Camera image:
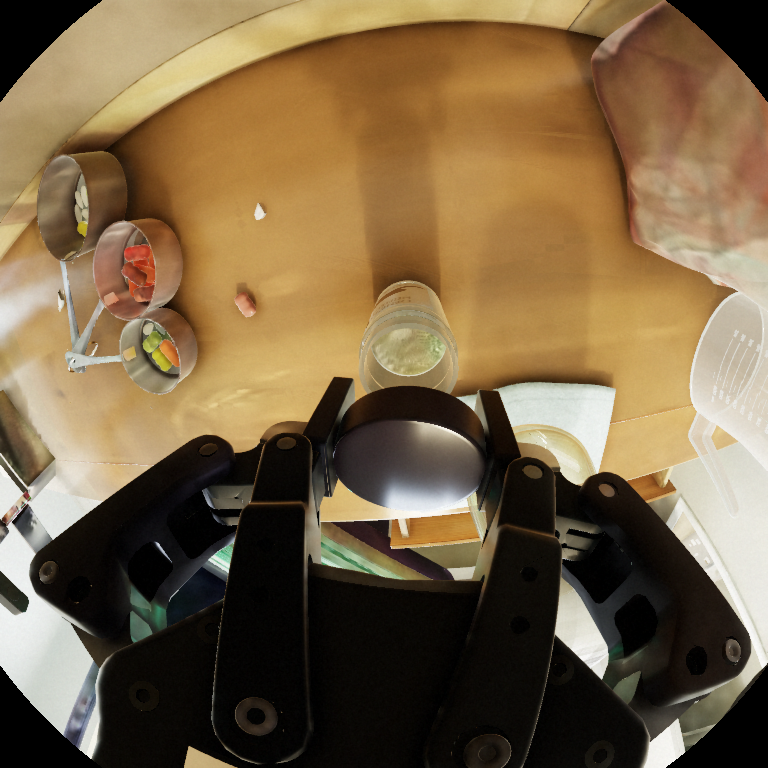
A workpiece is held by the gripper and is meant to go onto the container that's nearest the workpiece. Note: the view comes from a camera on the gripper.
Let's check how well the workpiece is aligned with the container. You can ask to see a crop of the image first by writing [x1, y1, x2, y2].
[200, 250, 500, 550]
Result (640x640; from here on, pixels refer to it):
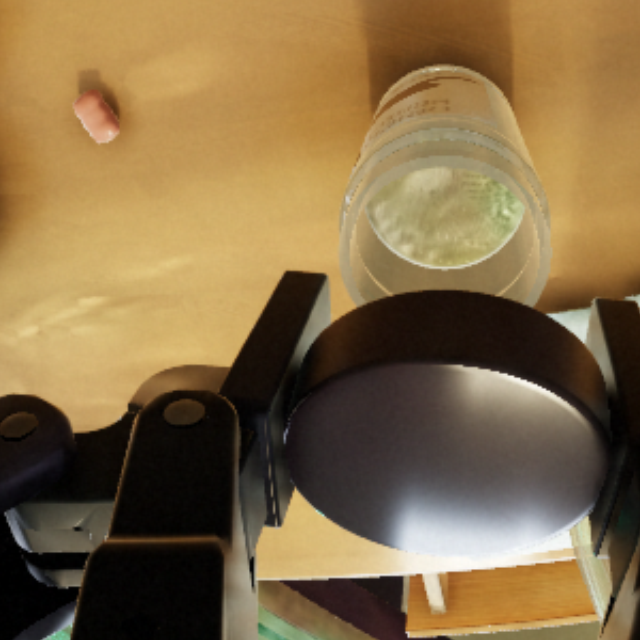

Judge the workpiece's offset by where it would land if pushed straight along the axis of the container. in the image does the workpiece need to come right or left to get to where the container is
left

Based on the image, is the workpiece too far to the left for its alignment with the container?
No

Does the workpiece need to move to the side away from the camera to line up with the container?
No

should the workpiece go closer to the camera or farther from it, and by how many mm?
closer to the camera, 7.4 mm

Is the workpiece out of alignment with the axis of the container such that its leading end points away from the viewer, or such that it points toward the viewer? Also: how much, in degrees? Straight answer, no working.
toward, 11°

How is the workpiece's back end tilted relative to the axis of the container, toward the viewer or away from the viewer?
away

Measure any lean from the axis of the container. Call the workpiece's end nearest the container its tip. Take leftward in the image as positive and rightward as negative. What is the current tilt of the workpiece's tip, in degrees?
-4°

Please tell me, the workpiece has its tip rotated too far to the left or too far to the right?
Too far to the right.

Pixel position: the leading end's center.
(451, 409)

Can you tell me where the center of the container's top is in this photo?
(444, 258)

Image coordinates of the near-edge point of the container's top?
(443, 154)

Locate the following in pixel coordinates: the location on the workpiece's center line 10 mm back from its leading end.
(445, 465)

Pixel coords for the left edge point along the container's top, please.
(337, 259)

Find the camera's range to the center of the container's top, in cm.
12.5 cm

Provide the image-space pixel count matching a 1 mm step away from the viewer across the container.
5.1

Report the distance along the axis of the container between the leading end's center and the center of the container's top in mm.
34.2 mm

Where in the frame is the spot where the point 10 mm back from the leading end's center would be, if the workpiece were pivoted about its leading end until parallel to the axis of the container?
(451, 455)

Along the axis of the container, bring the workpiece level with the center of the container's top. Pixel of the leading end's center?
(450, 295)
